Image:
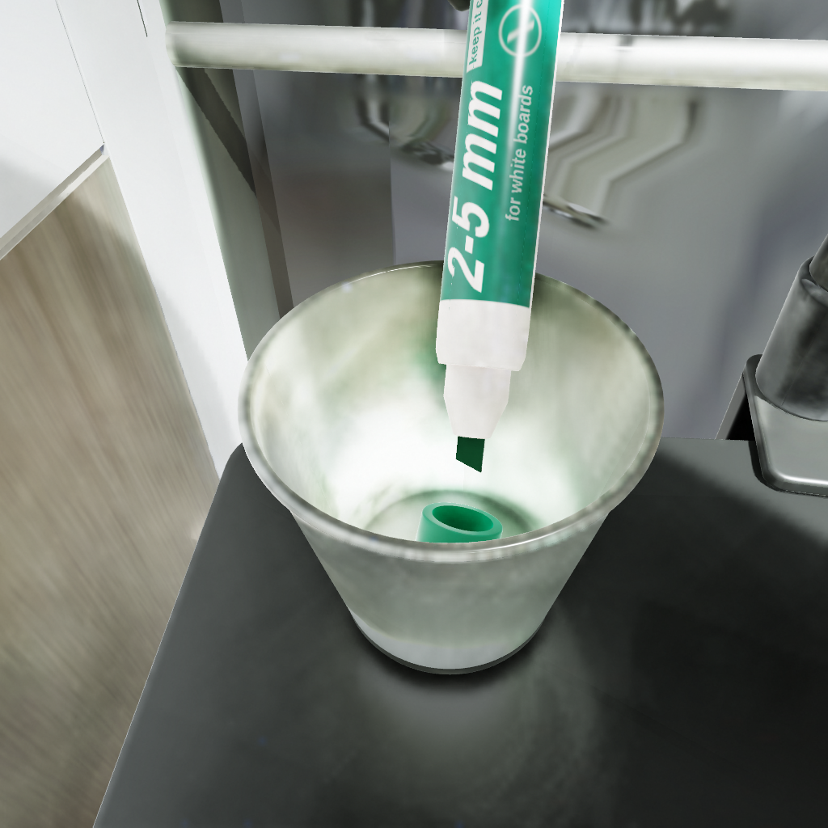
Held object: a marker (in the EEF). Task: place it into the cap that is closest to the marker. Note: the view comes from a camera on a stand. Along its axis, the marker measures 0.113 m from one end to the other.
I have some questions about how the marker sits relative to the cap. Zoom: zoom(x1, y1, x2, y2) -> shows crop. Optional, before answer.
zoom(260, 270, 620, 630)
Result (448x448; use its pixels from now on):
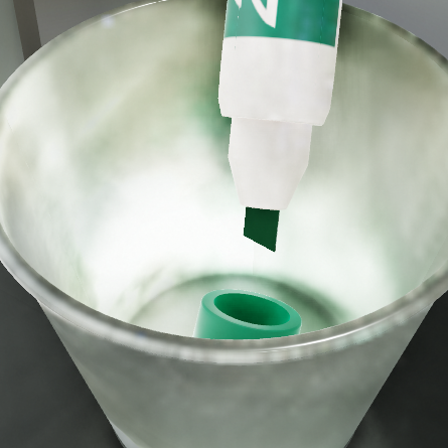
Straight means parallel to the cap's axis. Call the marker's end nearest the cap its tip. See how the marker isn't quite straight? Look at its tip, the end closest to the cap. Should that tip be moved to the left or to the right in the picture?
Left
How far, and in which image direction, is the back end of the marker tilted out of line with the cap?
7° to the left
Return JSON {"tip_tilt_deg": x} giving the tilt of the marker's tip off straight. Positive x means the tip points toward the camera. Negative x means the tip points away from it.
{"tip_tilt_deg": 9}
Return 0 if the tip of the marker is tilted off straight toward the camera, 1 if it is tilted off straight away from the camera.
0
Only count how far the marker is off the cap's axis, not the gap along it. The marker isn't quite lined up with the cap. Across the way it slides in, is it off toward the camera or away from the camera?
toward
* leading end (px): (262, 250)
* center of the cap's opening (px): (251, 308)
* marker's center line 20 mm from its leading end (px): (276, 117)
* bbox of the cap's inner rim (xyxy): [213, 293, 289, 325]
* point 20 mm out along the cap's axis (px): (278, 189)
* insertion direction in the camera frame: [-0.19, 0.96, 0.23]
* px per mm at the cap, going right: 6.3
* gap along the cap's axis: 11.4 mm
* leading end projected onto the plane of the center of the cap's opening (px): (247, 319)
